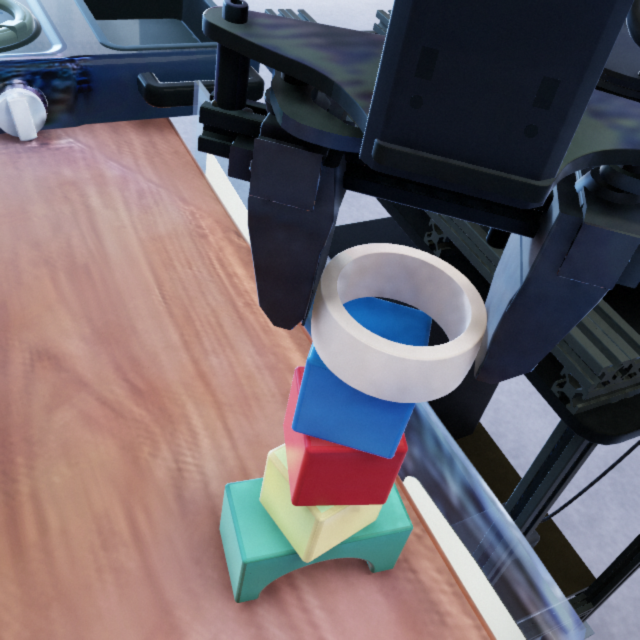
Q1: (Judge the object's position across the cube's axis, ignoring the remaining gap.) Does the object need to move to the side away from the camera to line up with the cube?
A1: Yes
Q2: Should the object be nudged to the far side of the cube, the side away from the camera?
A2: Yes
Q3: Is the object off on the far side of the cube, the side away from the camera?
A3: No
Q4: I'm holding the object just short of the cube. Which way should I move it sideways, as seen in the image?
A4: Left.
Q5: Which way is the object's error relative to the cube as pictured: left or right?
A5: Right
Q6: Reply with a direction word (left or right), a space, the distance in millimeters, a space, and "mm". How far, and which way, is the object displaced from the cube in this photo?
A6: right 4.3 mm
